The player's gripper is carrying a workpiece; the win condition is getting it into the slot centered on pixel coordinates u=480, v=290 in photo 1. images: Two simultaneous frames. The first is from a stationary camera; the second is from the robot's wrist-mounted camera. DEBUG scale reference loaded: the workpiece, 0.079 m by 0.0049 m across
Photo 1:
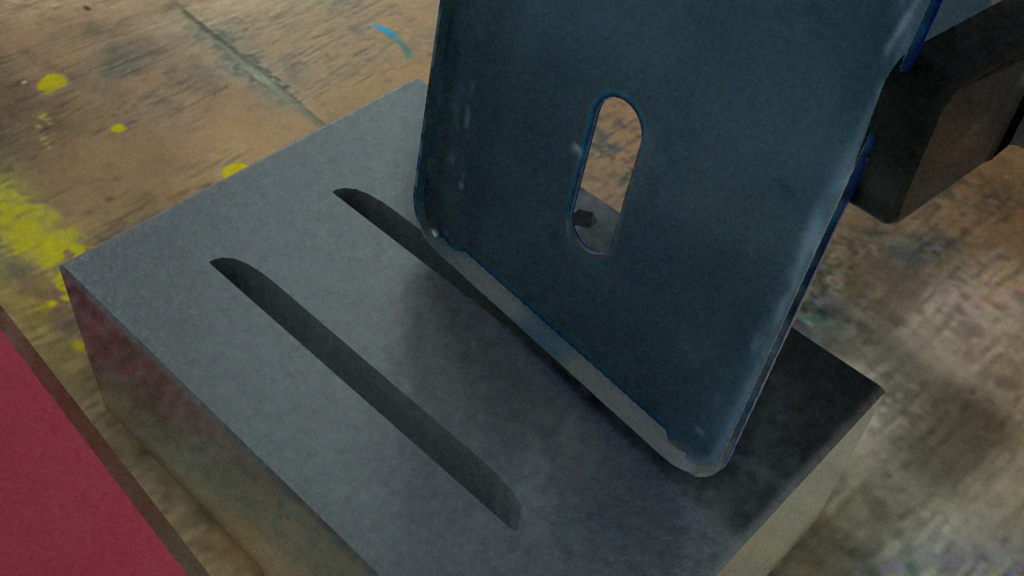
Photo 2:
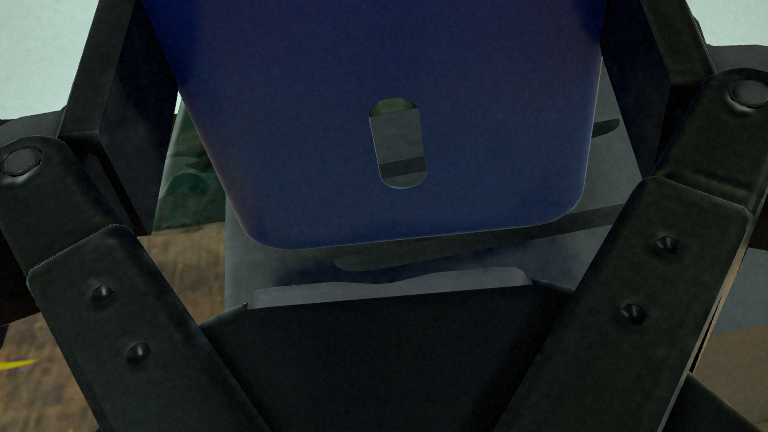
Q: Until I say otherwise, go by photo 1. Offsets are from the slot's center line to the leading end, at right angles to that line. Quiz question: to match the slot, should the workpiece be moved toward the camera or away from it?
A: Away from it
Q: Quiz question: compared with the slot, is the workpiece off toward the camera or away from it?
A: Toward it
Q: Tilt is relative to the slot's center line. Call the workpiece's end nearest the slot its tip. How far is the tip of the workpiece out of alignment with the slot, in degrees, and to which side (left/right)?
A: 5 degrees, left
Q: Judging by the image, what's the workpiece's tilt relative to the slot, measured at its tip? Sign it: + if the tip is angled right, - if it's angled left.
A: -5°
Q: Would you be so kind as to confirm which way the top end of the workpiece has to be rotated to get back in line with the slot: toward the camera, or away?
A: Toward
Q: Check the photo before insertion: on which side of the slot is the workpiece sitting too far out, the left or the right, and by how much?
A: The right, 14 mm
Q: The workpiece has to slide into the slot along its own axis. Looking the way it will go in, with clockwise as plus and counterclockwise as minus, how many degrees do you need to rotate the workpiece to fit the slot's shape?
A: -6°
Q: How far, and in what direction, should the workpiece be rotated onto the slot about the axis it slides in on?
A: 6 degrees counterclockwise
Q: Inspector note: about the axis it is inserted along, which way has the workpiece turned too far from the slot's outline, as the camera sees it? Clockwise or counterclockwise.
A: clockwise
